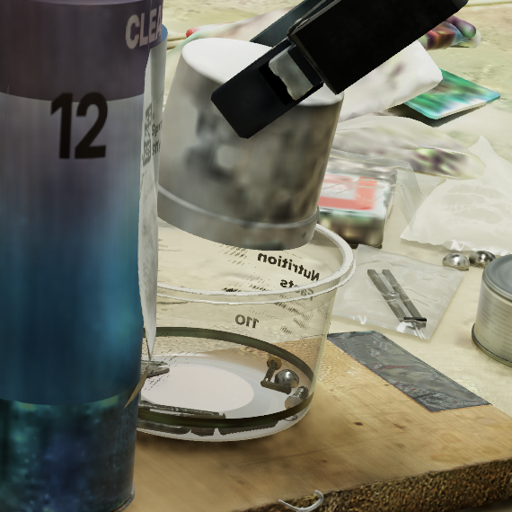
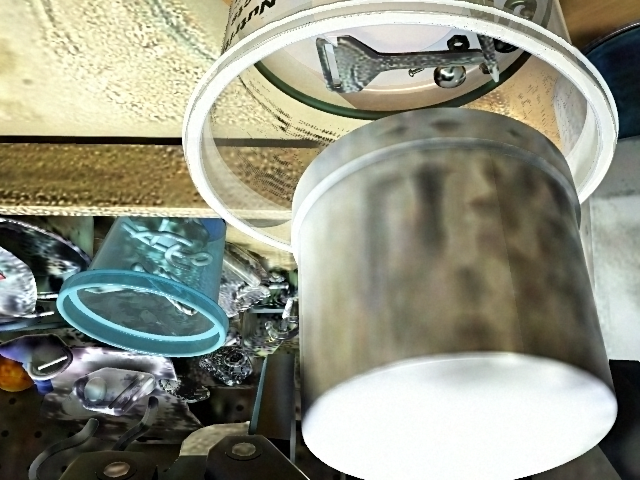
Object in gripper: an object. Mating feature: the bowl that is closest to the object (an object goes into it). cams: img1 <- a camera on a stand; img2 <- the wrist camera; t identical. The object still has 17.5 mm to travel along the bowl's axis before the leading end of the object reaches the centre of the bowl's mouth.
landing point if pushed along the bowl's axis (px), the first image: (221, 252)
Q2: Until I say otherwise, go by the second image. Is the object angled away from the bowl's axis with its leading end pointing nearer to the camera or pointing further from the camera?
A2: further
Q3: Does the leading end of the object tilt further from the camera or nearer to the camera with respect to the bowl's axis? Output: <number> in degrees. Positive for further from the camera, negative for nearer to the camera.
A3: 9.0
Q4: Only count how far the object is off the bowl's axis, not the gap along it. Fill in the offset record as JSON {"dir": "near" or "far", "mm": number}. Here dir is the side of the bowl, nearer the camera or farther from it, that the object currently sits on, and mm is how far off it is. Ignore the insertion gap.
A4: {"dir": "near", "mm": 6}
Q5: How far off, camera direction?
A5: 6 mm too close to the camera.
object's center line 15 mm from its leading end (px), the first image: (235, 175)
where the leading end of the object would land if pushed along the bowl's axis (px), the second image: (427, 156)
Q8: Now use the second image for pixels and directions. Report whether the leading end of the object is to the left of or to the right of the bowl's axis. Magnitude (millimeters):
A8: right, 10 mm
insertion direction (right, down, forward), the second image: [0.03, -0.87, 0.48]
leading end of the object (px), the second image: (430, 213)
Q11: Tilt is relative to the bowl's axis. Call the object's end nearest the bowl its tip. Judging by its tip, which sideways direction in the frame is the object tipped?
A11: Left
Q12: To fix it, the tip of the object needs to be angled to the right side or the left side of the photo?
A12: It needs to be angled to the right side.
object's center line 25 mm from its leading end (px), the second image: (440, 294)
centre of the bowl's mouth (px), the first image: (208, 243)
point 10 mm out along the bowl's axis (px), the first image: (210, 219)
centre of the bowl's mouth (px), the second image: (392, 170)
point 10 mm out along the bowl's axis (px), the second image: (392, 201)
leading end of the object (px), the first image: (225, 210)
